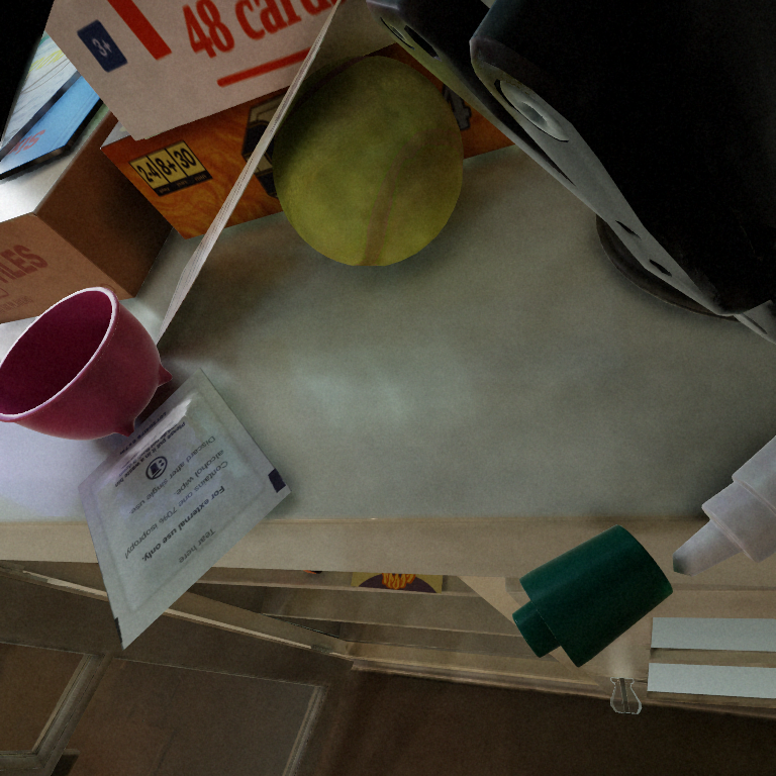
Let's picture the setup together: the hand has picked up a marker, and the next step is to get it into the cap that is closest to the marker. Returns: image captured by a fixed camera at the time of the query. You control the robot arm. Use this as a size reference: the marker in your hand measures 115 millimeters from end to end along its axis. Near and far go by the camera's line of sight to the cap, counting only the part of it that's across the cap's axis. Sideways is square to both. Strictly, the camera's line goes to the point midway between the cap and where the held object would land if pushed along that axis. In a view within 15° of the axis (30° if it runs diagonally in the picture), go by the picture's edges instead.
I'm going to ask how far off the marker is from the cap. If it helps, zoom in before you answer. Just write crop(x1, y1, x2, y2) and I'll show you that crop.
crop(546, 450, 776, 680)
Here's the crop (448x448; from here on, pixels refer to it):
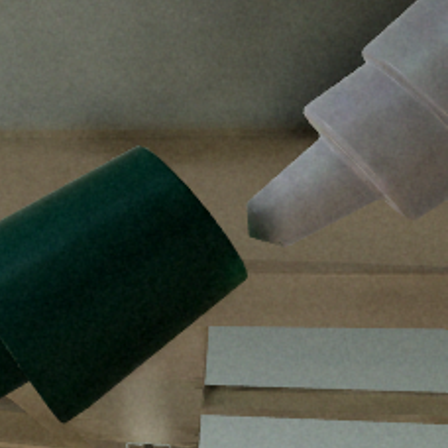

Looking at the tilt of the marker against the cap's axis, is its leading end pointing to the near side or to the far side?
far side

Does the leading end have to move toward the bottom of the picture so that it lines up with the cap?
no

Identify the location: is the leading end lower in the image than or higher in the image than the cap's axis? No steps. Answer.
lower

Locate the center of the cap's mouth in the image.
(191, 209)

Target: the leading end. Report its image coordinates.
(248, 236)

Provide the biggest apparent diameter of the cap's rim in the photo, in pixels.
149 px

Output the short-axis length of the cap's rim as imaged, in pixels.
21 px

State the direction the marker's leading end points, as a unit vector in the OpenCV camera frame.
[-0.72, 0.66, 0.22]

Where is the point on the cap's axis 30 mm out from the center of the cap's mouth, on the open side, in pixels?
(444, 42)

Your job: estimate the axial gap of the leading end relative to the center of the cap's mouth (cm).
0.29 cm

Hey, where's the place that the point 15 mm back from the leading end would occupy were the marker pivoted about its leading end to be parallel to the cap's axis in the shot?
(376, 152)

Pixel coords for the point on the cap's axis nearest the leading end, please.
(215, 193)

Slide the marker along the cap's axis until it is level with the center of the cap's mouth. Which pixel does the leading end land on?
(224, 252)
